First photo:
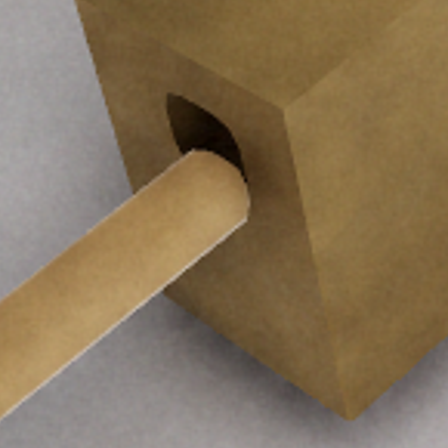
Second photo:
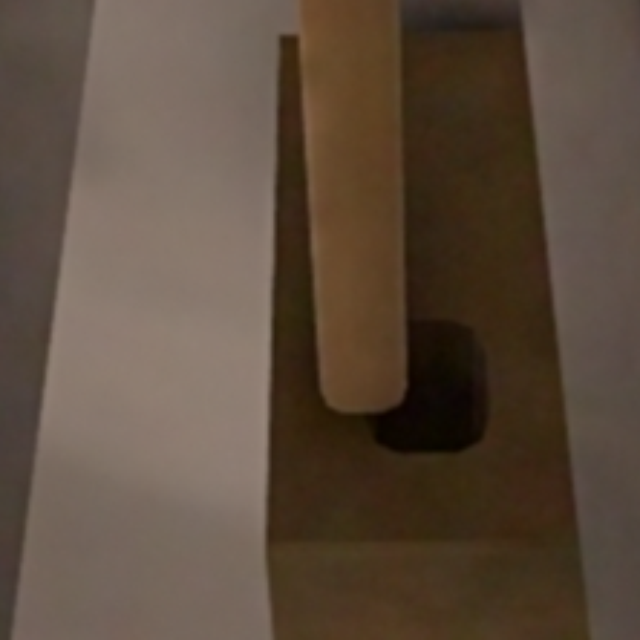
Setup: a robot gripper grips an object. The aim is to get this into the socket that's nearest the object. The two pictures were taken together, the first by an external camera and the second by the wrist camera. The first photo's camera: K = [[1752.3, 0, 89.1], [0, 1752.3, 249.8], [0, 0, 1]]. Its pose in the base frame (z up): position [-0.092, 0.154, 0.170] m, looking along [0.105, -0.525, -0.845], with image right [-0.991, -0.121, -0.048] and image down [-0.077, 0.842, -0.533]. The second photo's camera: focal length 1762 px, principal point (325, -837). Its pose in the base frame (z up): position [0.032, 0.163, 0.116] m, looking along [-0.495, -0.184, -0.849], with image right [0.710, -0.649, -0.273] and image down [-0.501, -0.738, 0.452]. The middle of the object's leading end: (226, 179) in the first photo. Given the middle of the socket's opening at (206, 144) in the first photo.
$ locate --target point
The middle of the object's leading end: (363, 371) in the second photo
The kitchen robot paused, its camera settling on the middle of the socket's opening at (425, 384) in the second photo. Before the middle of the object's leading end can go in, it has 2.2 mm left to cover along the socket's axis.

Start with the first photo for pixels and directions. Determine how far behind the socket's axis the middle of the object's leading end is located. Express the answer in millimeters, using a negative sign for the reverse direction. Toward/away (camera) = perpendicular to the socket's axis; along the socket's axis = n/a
-3
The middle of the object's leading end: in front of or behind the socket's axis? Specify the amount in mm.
3 mm in front
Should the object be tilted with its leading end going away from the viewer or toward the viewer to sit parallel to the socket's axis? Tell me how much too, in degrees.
1° toward
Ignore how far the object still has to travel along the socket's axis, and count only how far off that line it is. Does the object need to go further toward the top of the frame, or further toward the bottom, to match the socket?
Further toward the top
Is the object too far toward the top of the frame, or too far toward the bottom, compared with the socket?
Too far toward the bottom
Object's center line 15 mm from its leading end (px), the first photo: (106, 275)
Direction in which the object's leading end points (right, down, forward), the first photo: [0.74, -0.58, 0.34]
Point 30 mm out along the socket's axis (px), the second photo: (423, 156)
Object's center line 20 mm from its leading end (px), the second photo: (357, 226)
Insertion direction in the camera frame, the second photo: [0.03, 0.89, 0.46]
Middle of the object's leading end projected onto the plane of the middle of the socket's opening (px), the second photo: (363, 386)
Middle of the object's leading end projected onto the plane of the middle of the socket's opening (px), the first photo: (243, 165)
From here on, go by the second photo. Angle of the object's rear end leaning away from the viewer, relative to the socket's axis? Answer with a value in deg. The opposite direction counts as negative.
-1
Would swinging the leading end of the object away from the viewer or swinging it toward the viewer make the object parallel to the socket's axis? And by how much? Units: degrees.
1° toward
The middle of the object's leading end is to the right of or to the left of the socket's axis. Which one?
Left
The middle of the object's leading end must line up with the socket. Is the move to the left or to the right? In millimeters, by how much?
5 mm right
